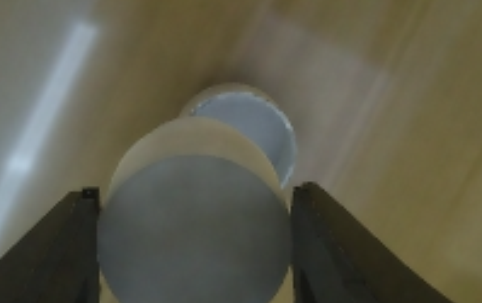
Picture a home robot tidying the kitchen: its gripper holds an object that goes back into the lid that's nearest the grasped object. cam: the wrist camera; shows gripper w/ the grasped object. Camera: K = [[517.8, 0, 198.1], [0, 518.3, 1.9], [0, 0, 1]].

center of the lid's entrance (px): (235, 153)
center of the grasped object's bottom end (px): (195, 181)
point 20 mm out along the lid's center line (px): (248, 186)
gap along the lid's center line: 27.1 mm
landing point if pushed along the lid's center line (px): (188, 137)
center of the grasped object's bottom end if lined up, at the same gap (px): (253, 200)
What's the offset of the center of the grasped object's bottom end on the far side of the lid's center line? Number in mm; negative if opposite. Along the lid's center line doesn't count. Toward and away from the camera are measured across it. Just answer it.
-7.9
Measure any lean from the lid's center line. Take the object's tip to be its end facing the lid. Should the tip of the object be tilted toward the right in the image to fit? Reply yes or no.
no
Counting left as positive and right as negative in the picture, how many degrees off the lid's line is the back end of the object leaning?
5°
